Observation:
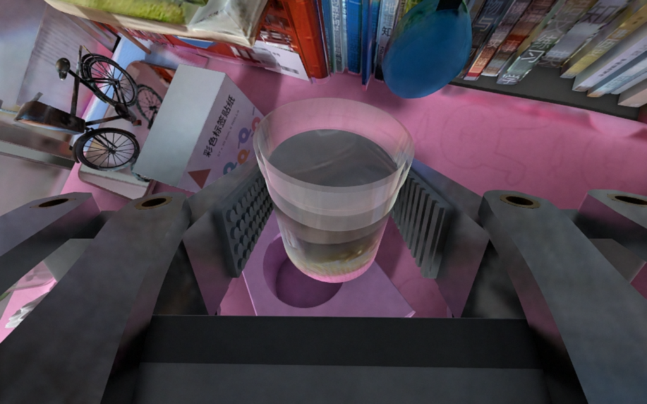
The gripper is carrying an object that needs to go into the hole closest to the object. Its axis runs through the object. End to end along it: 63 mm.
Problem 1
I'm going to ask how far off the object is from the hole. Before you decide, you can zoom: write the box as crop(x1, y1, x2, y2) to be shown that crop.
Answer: crop(200, 90, 460, 350)
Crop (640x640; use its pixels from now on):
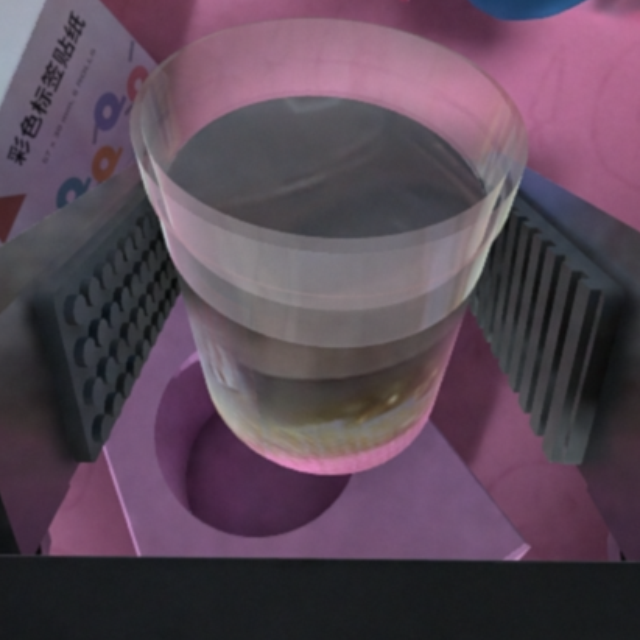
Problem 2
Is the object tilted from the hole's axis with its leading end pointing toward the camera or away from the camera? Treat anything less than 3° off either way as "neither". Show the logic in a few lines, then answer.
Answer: If it were straight, the object would be seen about 32° from end-on
It's seen about 33° from end-on
Its tail end leans 33 - 32 = 1° away from the camera, so its leading end points toward the camera
Final answer: neither
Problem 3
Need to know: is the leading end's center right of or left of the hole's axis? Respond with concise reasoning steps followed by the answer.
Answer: Leading end at (318, 356), hole at (256, 420)
Gap along the axis ≈ 26.1 mm
Pushed straight in, it lands at (322, 410)
Its miss has a component of 66.9 px right
Scale that way ≈ 3.86 px/mm
Offset = 66.9 / 3.86 = 17.3 mm
Final answer: right
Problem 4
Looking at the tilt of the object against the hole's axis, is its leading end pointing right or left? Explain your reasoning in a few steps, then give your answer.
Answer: Leading end at (318, 356)
50 mm back along its center line: (321, 177)
If it were straight, that would be at (304, 182)
The difference has a component of 18.3 px right
At about 6.42 px/mm, that's 18.3 / 6.42 = 2.9 mm
Its tail end leans asin(2.9 / 50) = 3° that way, so its leading end points left
Final answer: left
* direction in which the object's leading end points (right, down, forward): [0.01, 0.66, 0.75]
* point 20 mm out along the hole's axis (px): (245, 381)
